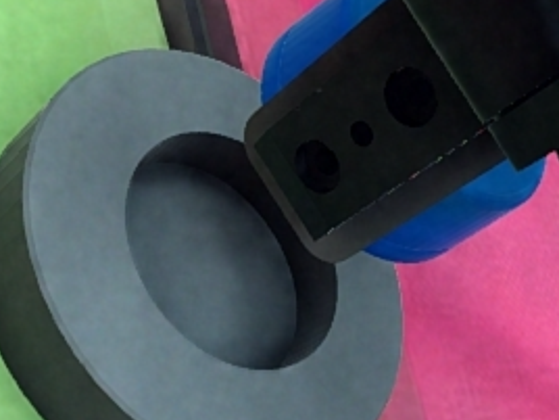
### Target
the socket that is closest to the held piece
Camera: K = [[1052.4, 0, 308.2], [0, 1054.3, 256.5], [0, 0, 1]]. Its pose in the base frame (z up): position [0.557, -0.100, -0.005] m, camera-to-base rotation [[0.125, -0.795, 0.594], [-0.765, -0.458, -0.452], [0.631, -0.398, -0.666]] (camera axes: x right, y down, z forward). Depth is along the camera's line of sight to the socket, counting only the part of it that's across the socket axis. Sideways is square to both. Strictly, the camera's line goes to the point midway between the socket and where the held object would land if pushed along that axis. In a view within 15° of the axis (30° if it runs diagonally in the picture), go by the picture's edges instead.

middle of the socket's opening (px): (238, 247)

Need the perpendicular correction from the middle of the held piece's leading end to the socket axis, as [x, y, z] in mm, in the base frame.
[-4.5, 0.6, 0.0]

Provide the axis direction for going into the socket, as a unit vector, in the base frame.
[0.00, 0.00, -1.00]

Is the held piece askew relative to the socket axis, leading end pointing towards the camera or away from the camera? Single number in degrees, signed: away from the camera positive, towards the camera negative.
0
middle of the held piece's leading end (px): (364, 143)
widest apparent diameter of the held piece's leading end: 271 px
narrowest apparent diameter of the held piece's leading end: 160 px
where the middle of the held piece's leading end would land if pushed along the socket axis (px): (245, 227)

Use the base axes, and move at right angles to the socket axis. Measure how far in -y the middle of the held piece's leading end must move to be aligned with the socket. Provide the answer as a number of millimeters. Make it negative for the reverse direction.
-1

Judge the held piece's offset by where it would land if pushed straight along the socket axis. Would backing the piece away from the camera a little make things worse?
Yes
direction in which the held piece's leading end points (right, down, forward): [-0.62, 0.40, 0.67]

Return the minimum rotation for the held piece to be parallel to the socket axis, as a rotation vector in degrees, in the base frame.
[0, 0, 0]
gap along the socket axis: 30 mm
